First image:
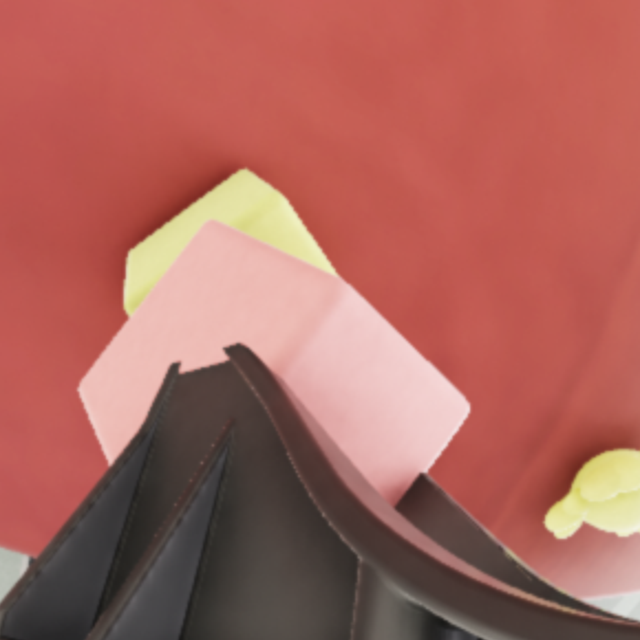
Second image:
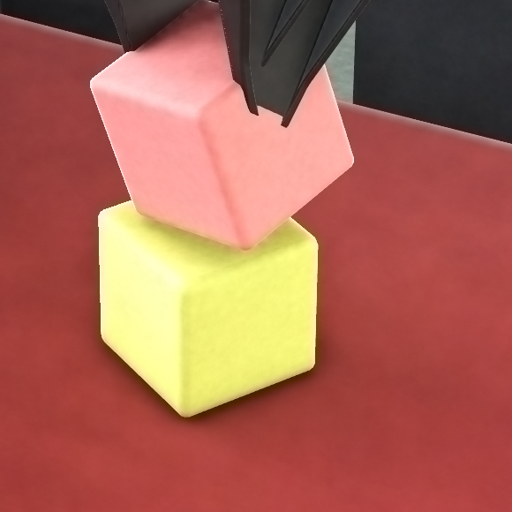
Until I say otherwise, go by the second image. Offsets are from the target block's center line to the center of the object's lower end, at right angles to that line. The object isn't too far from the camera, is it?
Yes, it is.
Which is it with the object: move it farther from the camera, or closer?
Move it closer to the camera, 3.9 mm.
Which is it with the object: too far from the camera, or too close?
Too far from the camera, 3.9 mm.
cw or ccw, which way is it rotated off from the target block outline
ccw
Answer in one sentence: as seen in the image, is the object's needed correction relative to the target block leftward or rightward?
Its needed correction is leftward.
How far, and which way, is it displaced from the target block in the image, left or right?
14.3 mm right
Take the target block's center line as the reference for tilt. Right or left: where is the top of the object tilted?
left
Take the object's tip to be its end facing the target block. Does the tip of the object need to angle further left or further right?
Further left
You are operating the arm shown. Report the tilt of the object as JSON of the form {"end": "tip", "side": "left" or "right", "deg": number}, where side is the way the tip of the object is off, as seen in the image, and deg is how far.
{"end": "tip", "side": "right", "deg": 16}
